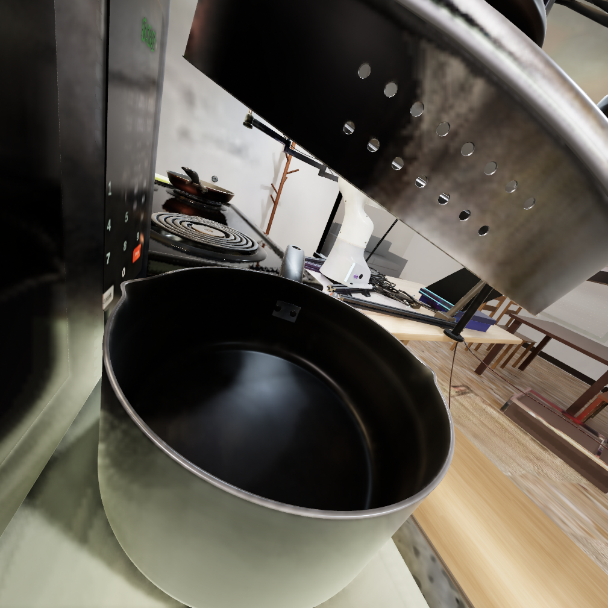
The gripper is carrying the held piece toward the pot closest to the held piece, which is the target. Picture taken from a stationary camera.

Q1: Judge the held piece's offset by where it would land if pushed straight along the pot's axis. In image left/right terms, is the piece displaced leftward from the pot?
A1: No
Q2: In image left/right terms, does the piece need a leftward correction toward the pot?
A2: Yes
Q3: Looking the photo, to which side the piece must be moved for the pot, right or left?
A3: Left
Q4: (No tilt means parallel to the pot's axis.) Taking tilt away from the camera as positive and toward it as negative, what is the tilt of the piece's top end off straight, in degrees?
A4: -7°
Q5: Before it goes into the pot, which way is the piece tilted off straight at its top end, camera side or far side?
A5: Camera side
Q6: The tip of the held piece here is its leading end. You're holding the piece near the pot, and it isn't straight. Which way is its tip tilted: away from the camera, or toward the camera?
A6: away
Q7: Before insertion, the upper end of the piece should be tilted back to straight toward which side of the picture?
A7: Left
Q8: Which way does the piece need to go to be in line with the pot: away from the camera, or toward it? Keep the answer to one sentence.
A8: It needs to go toward the camera.
